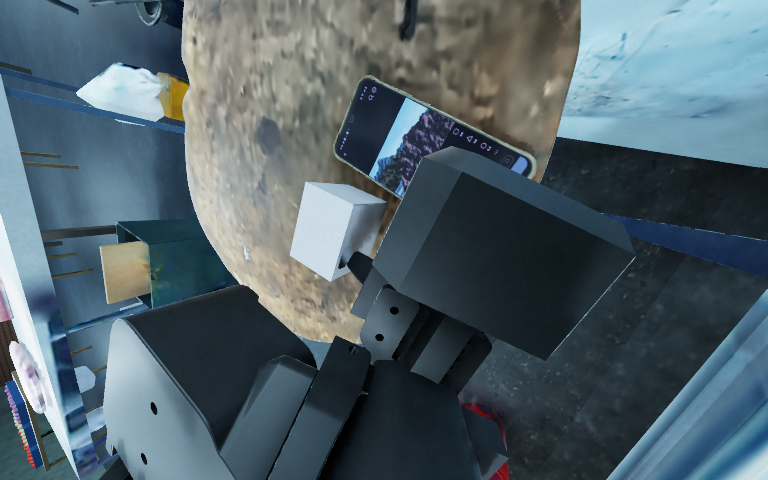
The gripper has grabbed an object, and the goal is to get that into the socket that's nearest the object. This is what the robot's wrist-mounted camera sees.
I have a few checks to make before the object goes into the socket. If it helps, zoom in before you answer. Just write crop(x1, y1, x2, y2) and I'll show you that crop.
crop(300, 200, 400, 300)
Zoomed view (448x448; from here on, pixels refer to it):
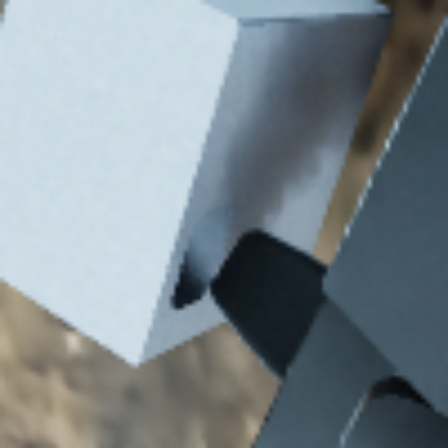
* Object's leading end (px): [232, 260]
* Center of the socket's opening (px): [203, 256]
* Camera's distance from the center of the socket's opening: 20.0 cm
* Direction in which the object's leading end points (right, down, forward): [-0.72, -0.51, 0.48]
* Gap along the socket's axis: 5.2 mm
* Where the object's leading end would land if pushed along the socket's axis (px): [211, 247]
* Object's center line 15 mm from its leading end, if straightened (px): [297, 297]
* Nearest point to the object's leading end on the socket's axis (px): [224, 269]
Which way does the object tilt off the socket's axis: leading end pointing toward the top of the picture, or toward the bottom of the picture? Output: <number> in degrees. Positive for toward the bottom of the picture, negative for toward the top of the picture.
-8
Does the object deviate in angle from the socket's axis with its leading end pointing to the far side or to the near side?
Far side
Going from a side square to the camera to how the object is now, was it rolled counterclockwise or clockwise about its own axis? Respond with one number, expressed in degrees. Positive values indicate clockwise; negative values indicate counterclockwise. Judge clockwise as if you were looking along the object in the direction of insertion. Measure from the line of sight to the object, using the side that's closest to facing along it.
-12
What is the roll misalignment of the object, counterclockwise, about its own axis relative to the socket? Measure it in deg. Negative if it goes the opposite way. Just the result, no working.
-21
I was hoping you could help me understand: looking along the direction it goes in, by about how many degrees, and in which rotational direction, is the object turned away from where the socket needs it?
21° clockwise
